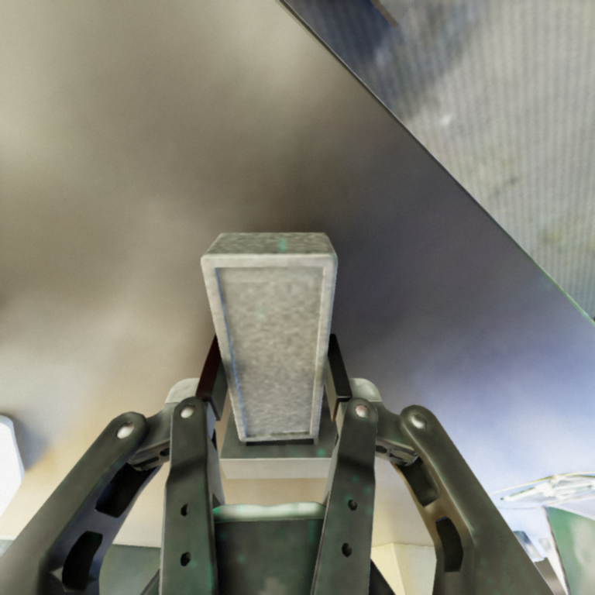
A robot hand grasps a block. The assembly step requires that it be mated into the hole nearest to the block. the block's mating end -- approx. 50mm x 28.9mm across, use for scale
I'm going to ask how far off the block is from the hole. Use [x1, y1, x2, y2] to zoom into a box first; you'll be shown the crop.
[150, 180, 450, 480]
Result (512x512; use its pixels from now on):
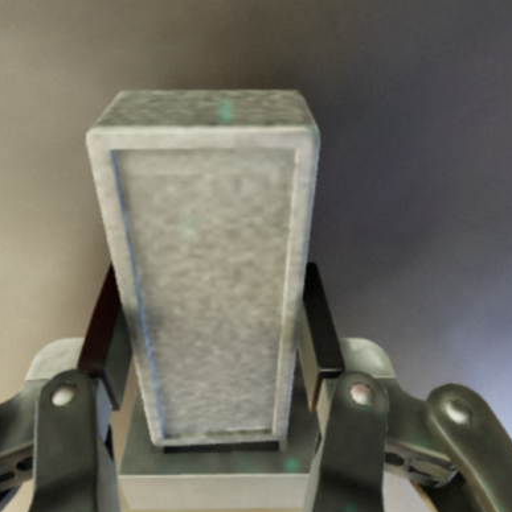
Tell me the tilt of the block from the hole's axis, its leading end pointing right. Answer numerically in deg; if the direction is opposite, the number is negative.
1
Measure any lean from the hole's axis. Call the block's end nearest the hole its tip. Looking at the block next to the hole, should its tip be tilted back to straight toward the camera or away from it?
Its tip should be tilted back away from the camera.
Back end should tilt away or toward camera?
toward
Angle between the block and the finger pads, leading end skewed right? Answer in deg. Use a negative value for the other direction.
1
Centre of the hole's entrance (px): (221,411)
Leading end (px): (221,408)
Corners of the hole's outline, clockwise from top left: (163,375), (282,375), (288,452), (150,453)
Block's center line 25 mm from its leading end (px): (219,369)
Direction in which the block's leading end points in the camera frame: [-0.02, 0.85, 0.53]
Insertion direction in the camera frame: [-0.03, 0.80, 0.60]
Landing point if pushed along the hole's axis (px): (221,412)
